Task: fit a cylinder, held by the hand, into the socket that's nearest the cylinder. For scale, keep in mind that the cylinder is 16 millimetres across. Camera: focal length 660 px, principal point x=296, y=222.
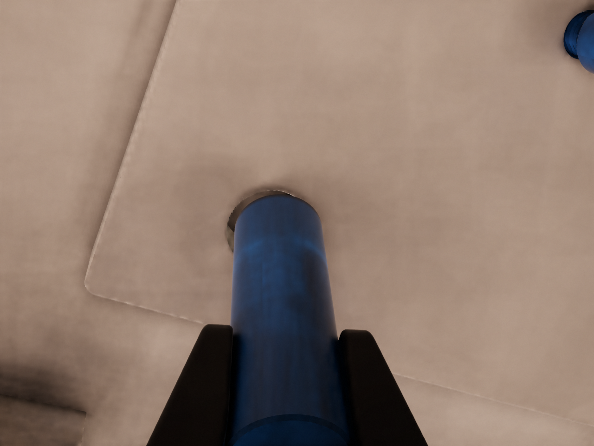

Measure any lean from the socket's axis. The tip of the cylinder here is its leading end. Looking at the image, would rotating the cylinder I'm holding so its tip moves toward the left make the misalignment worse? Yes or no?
No
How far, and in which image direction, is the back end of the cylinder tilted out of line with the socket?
10° to the left
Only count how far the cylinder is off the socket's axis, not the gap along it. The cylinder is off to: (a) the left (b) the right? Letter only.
b
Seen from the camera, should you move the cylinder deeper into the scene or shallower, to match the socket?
Deeper
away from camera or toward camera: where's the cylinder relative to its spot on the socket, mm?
toward camera, 5.1 mm
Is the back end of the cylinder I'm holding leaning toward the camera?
No.
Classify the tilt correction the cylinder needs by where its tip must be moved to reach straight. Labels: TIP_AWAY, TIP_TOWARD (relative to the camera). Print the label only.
TIP_AWAY
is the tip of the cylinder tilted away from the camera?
no
